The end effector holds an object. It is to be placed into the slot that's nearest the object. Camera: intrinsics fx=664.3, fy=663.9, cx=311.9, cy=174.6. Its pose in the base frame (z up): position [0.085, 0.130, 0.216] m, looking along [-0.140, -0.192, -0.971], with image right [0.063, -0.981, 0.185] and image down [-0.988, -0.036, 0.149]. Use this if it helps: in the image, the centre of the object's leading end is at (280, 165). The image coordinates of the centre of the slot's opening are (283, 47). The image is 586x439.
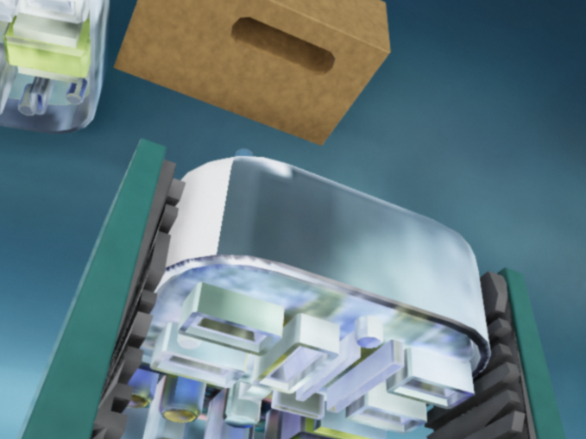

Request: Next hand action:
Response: Move the object 1.4 mm left and 19.2 mm closer to the camera. Then guide it straight in.
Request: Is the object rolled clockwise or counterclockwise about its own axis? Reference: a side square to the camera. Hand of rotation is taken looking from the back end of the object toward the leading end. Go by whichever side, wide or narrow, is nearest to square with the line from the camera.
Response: Clockwise
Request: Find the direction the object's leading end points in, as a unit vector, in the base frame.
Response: [0.64, -0.14, -0.75]
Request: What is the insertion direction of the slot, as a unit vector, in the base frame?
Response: [0.63, -0.12, -0.77]
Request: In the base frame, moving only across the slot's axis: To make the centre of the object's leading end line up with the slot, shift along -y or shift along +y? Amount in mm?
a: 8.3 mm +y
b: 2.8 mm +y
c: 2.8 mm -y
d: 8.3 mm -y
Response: b
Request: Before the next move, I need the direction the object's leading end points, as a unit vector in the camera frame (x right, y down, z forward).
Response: [0.04, -0.74, 0.67]
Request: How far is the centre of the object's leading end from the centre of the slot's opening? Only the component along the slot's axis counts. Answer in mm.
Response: 22.0 mm
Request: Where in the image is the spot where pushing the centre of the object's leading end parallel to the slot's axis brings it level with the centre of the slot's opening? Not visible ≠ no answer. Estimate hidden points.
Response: (284, 105)
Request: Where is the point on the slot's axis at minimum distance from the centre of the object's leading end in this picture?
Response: (279, 106)
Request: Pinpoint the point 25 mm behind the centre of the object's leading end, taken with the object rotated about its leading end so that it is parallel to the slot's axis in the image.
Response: (274, 247)
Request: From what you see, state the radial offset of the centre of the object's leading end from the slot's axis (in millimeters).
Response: 19.2
